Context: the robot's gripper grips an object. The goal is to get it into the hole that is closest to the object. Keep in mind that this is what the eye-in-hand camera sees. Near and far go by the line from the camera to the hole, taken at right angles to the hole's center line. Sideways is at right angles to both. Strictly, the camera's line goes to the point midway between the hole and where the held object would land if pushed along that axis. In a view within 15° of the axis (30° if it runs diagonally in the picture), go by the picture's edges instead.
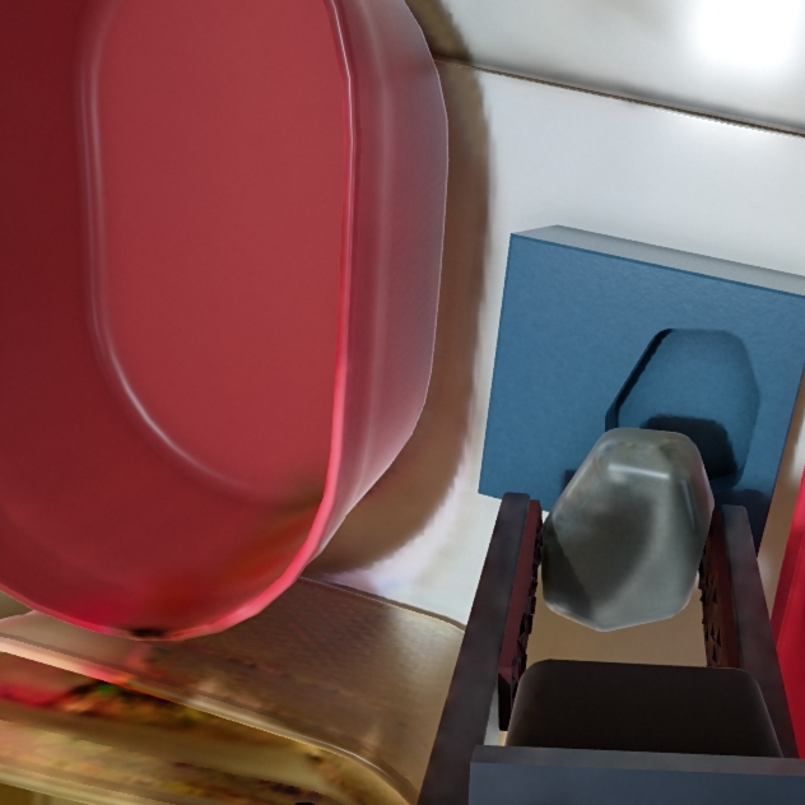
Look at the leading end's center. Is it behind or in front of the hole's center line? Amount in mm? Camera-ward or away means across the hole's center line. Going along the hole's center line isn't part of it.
behind, 17 mm
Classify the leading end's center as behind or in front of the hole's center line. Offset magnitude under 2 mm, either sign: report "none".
behind
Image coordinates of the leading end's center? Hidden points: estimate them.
(633, 507)
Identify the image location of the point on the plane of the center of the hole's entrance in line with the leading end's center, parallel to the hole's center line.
(647, 479)
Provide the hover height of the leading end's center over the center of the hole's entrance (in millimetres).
16 mm
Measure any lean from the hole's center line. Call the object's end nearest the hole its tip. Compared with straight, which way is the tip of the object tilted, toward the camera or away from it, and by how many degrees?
Toward the camera, 4°
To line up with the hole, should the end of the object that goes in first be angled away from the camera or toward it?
away
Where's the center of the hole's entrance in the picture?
(678, 419)
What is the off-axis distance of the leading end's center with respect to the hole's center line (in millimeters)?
17 mm
